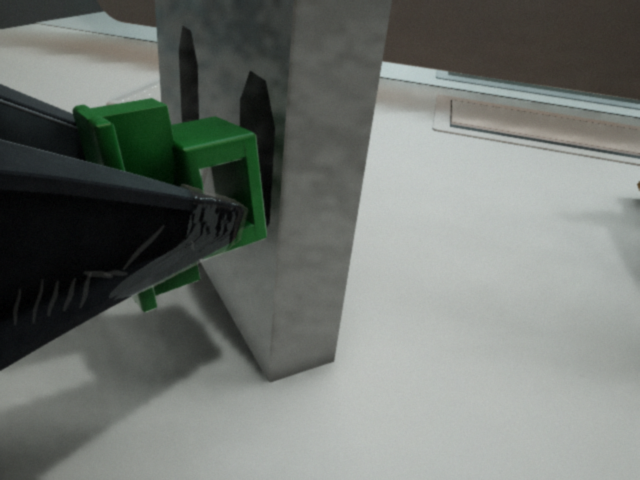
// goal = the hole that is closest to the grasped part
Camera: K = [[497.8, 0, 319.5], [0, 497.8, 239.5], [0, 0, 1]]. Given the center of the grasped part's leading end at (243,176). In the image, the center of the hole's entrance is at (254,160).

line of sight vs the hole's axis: 69°
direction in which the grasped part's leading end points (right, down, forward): [0.82, -0.30, 0.49]
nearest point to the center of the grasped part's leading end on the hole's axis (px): (232,162)
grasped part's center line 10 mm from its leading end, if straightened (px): (205,181)
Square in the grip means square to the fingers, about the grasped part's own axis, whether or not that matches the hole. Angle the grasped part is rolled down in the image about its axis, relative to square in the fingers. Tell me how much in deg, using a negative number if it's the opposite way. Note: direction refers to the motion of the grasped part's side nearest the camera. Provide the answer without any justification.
-8
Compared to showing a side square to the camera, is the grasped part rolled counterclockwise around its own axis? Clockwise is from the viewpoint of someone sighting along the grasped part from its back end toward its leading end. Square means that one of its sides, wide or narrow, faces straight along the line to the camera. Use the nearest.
no
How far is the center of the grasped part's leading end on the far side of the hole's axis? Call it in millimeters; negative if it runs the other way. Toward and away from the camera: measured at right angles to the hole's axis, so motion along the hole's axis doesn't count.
-7
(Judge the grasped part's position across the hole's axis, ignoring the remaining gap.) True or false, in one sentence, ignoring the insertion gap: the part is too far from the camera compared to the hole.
False, it is not too far from the camera.
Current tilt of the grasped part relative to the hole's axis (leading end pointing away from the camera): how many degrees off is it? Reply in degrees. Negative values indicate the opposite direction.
4
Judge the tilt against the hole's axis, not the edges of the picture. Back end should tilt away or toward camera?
away
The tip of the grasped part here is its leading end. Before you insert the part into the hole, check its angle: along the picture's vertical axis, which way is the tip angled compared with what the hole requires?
Up
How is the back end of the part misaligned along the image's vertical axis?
Tilted down
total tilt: 8°
